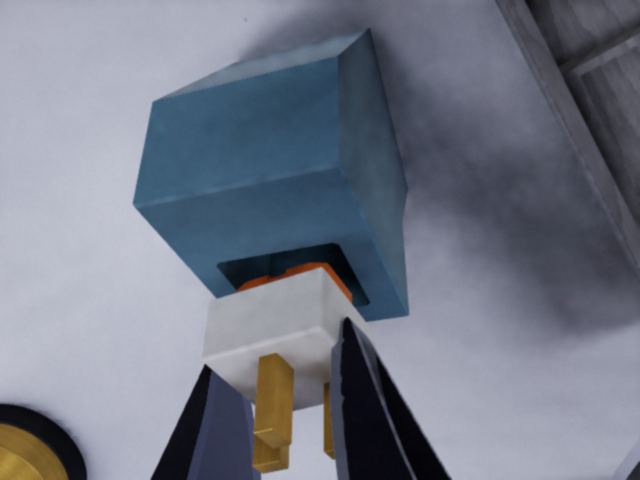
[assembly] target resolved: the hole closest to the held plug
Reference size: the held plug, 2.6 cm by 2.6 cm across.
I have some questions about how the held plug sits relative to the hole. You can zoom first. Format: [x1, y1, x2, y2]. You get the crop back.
[90, 110, 460, 480]
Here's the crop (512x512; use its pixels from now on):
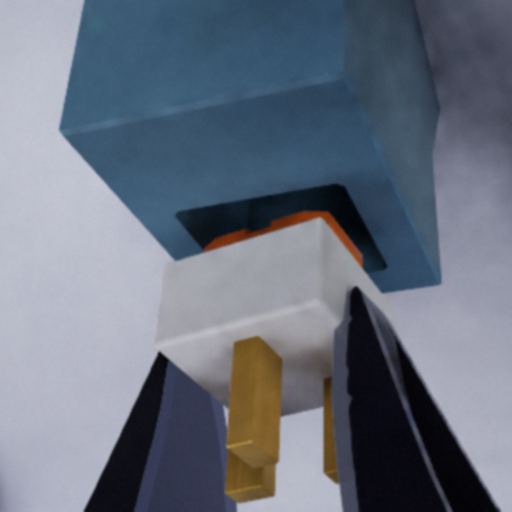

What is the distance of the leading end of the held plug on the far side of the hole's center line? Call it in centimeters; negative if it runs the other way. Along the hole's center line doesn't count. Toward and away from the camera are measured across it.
-0.34

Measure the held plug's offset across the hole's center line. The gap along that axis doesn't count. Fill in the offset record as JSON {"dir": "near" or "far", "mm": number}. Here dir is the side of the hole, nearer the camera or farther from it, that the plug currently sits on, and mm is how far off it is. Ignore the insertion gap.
{"dir": "near", "mm": 3.4}

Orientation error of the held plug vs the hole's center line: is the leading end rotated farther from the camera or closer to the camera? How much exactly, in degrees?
farther, 6 deg

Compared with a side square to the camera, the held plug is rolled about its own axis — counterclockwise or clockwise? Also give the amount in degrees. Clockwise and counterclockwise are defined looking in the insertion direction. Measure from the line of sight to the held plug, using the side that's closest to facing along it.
counterclockwise, 29 deg

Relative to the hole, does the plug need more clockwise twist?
Yes.

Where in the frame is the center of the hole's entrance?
(285, 242)

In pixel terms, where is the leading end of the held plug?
(283, 250)

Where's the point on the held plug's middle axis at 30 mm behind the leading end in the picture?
(276, 432)

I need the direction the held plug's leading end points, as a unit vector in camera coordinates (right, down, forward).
[0.01, -0.76, 0.65]

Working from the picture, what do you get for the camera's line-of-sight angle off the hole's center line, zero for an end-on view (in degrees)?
59 deg

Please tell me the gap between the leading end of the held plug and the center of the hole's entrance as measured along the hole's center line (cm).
0.35 cm

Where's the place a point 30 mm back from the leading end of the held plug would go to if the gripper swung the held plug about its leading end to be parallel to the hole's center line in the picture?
(277, 442)

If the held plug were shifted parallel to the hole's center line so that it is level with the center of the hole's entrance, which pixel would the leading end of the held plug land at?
(284, 230)

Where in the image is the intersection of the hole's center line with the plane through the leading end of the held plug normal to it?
(285, 261)
